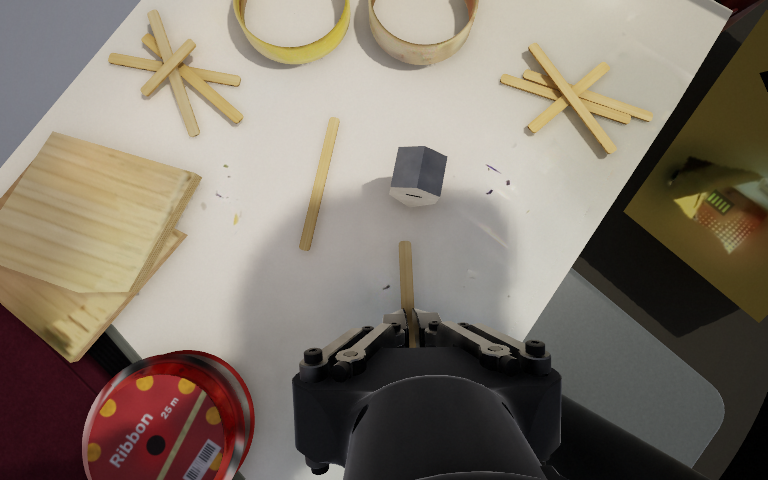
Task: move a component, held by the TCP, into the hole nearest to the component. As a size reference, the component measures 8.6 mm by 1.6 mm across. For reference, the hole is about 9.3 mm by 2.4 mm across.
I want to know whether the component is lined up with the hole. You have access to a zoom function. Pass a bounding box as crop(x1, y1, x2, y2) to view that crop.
crop(360, 170, 490, 300)
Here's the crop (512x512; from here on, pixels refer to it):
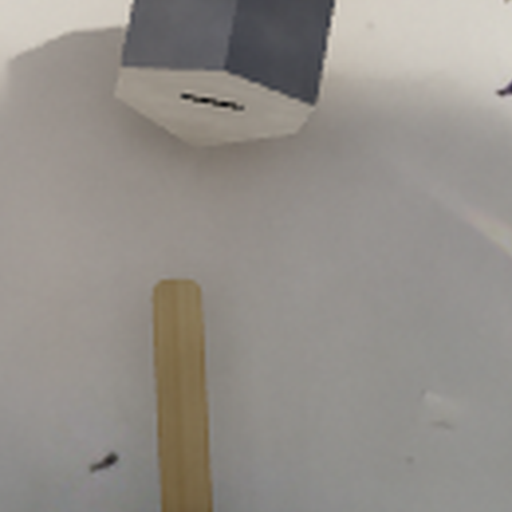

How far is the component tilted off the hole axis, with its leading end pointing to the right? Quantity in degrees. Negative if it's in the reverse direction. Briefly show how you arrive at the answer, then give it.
Leading end at [176, 279]
30 mm back along its center line: [184, 452]
If it were straight, that would be at [143, 449]
The difference has a component of 40.9 px to the right
At about 5.87 px/mm, that's 40.9 / 5.87 = 7.0 mm
Its tail end leans asin(7.0 / 30) = 13° that way, so its leading end points to the left
So: -13

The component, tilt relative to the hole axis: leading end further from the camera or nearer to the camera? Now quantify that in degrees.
Further, 1 deg

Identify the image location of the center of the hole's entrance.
[211, 101]

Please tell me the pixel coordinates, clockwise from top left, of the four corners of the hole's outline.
[186, 95], [238, 105], [236, 108], [185, 98]

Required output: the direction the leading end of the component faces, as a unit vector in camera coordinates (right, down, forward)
[-0.04, -0.99, 0.17]

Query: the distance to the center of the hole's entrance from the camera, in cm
25.2 cm

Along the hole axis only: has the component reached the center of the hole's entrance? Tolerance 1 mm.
No

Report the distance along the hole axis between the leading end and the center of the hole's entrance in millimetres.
33.2 mm

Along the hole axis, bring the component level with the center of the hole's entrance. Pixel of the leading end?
[211, 97]

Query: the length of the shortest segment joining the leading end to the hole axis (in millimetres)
2.7 mm

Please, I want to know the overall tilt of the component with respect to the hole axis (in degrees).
13 deg
